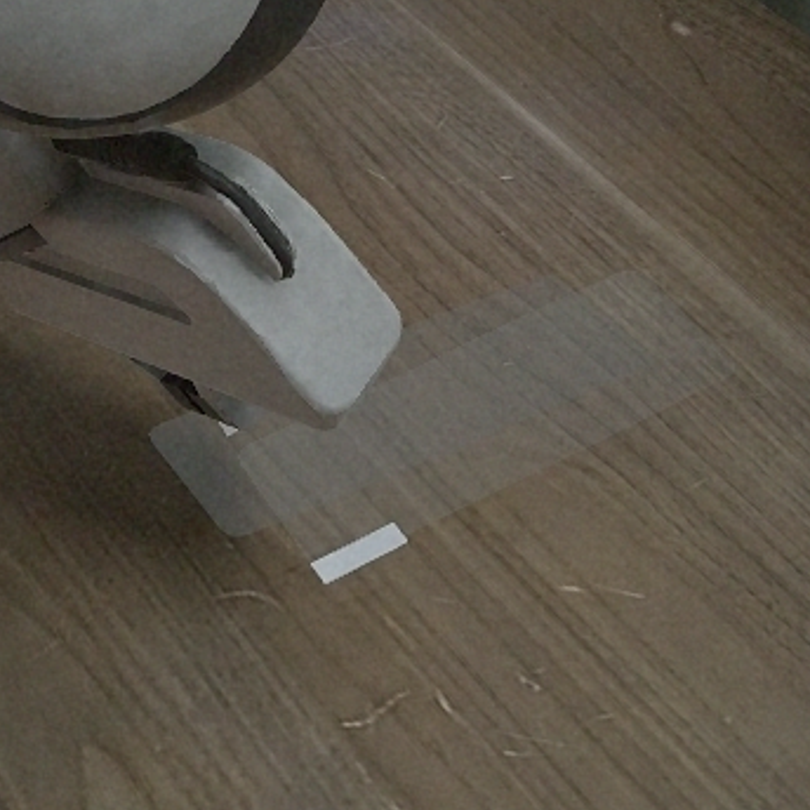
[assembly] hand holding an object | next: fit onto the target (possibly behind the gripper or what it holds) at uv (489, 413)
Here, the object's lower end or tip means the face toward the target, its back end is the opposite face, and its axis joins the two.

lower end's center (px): [403, 397]
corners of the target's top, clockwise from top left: [229, 451], [633, 262], [751, 375], [324, 585]
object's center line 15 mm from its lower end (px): [401, 359]
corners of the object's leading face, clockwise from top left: [142, 431], [551, 272], [661, 364], [230, 544]
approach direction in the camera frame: [0.14, 0.71, 0.69]
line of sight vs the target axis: 43.1°
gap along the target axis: 1.33 cm
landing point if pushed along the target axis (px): [407, 426]

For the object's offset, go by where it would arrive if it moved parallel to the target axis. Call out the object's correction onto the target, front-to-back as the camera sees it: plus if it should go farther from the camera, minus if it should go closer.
+2.1 mm

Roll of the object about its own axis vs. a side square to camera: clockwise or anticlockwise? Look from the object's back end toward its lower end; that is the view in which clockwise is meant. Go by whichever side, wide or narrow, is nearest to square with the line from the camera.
anticlockwise

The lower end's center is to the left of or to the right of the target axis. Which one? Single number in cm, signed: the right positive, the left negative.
-2.61

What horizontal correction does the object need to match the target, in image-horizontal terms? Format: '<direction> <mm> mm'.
right 26.1 mm

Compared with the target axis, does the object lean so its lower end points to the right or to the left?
left

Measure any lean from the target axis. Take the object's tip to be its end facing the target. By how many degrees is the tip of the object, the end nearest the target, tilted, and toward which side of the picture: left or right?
3.3° to the left

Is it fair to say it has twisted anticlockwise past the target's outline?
Yes

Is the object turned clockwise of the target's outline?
No.

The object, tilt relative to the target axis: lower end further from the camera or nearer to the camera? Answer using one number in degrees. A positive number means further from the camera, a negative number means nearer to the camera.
-7.3
